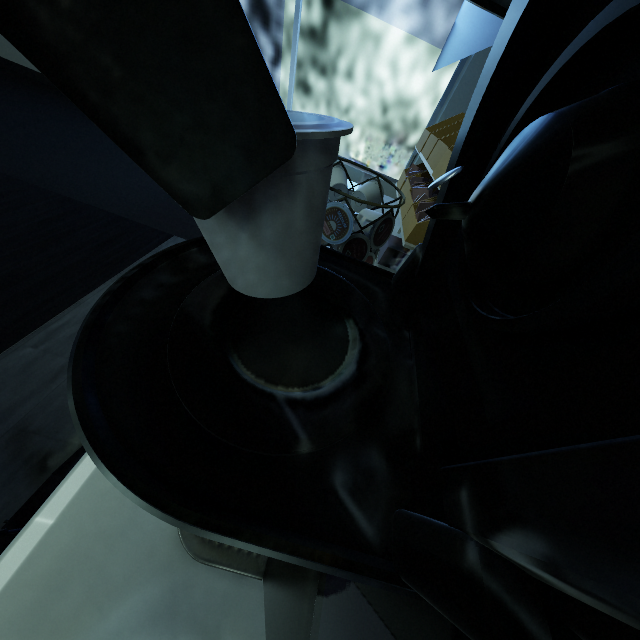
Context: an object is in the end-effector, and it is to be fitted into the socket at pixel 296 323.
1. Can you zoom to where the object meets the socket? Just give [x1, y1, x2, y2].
[80, 90, 420, 430]
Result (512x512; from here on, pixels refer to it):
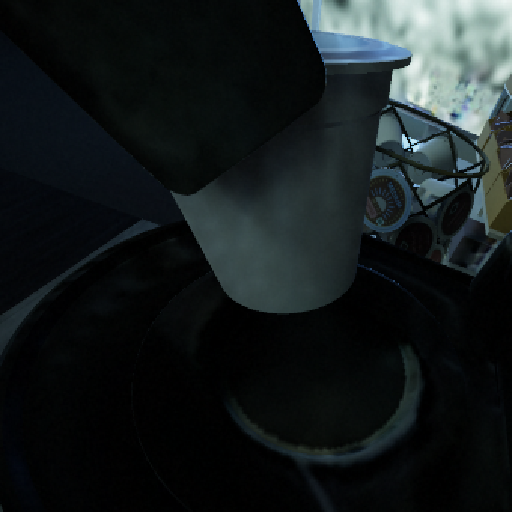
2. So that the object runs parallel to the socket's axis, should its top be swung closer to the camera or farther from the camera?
closer
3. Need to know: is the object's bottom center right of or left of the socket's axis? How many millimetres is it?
left, 12.7 mm
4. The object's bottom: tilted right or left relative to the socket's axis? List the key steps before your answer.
Bottom at (290, 269)
30 mm back along its center line: (269, 141)
If it were straight, that would be at (300, 150)
The difference has a component of 33.1 px left
At about 5.41 px/mm, that's 33.1 / 5.41 = 6.1 mm
Its top leans asin(6.1 / 30) = 12° that way, so its bottom points right
So: right
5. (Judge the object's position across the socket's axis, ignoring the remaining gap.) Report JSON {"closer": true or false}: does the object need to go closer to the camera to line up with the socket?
{"closer": true}
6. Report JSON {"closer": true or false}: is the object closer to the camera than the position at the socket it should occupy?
{"closer": false}
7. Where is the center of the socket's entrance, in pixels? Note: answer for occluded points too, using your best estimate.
(325, 352)
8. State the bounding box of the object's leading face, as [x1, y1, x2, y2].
[220, 235, 355, 316]
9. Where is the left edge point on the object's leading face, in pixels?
(223, 266)
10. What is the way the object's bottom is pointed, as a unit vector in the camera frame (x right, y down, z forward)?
[-0.06, 0.63, 0.77]
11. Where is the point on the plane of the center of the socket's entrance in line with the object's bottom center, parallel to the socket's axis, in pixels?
(289, 288)
